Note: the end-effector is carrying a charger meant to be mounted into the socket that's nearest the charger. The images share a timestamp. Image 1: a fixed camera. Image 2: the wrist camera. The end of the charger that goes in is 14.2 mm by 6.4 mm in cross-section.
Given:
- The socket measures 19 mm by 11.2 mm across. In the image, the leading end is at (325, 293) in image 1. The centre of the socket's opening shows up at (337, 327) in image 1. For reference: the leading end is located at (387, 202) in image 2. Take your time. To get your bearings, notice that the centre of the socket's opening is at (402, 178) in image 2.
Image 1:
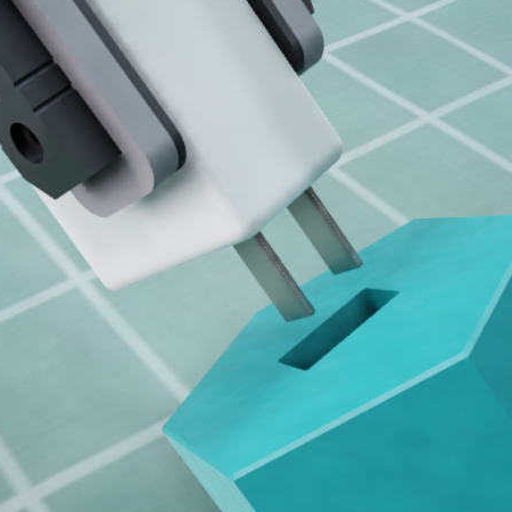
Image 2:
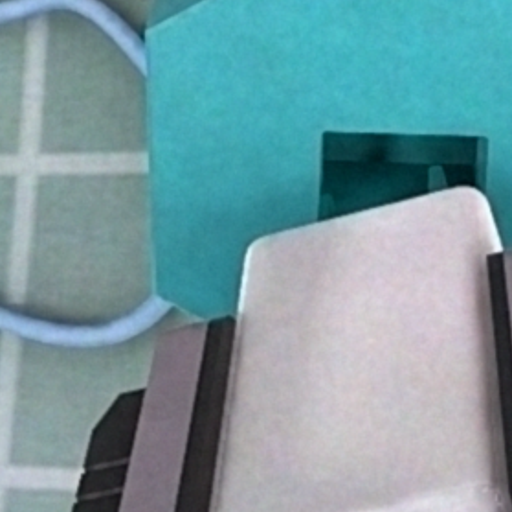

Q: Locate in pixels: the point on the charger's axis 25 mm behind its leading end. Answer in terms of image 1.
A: (232, 159)
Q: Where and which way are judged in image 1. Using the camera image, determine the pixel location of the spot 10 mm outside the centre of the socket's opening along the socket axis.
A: (300, 275)
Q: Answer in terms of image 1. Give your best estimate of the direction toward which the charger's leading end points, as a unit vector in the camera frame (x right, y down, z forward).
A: [0.58, 0.81, 0.11]
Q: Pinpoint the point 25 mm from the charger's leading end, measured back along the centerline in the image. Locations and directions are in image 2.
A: (385, 329)
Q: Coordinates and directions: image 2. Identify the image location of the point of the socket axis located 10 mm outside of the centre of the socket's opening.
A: (404, 219)
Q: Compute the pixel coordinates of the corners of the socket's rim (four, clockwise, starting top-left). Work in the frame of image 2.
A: (320, 131), (489, 136), (482, 224), (318, 218)
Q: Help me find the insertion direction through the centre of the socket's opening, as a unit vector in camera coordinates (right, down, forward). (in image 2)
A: [0.04, -0.48, 0.88]
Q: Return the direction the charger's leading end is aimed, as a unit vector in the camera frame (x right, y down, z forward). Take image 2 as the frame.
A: [0.05, -0.52, 0.86]
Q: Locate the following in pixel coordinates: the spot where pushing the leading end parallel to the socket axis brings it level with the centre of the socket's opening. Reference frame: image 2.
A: (386, 181)
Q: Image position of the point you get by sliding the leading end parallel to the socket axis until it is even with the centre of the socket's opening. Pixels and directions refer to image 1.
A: (344, 320)
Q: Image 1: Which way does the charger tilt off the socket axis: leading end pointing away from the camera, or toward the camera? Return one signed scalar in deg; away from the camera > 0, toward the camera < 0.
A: -3
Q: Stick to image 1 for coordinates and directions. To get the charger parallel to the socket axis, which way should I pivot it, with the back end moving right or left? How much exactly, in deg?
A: 0°
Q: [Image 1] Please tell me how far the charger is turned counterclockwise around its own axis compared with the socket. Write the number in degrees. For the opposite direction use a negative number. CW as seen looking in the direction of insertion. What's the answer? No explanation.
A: 19
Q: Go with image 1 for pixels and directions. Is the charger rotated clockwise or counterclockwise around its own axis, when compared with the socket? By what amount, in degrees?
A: 19° counterclockwise
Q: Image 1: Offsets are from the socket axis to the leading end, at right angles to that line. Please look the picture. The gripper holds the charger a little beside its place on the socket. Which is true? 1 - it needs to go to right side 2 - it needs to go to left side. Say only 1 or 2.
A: 2
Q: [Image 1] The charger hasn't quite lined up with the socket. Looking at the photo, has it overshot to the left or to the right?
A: It has overshot to the right.
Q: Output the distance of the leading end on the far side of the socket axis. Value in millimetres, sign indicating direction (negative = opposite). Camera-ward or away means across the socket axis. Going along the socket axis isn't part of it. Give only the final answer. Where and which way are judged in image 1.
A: 1
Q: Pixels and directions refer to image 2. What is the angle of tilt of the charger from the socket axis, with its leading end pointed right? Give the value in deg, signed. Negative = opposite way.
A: 1
